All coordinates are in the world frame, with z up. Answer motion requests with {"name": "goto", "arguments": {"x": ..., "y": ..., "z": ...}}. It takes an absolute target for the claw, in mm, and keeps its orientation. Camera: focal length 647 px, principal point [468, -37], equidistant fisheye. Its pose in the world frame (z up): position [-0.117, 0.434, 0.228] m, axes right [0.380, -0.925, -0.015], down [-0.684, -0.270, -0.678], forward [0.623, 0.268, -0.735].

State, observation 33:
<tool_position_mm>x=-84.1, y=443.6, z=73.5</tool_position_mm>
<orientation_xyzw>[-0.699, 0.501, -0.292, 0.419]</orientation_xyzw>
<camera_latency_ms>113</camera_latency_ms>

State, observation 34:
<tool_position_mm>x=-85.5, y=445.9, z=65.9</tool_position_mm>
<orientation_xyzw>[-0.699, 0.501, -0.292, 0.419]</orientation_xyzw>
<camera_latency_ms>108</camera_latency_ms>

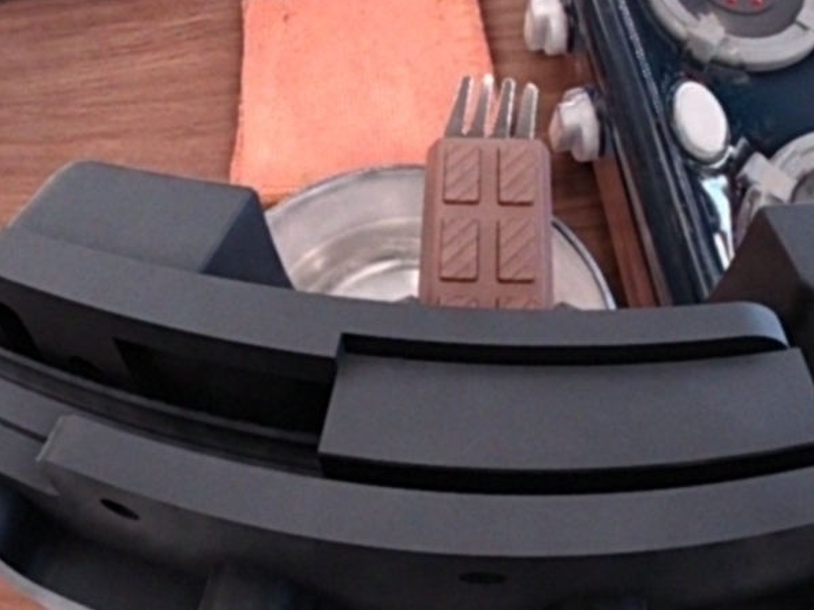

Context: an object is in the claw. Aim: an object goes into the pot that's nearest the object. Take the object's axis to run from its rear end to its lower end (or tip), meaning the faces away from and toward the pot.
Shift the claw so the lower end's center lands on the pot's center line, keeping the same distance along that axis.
{"name": "goto", "arguments": {"x": -115.8, "y": 458.0, "z": 65.9}}
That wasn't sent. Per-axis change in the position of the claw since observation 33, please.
x=-1.4, y=2.3, z=-7.6
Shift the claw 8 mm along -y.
{"name": "goto", "arguments": {"x": -85.5, "y": 437.9, "z": 65.9}}
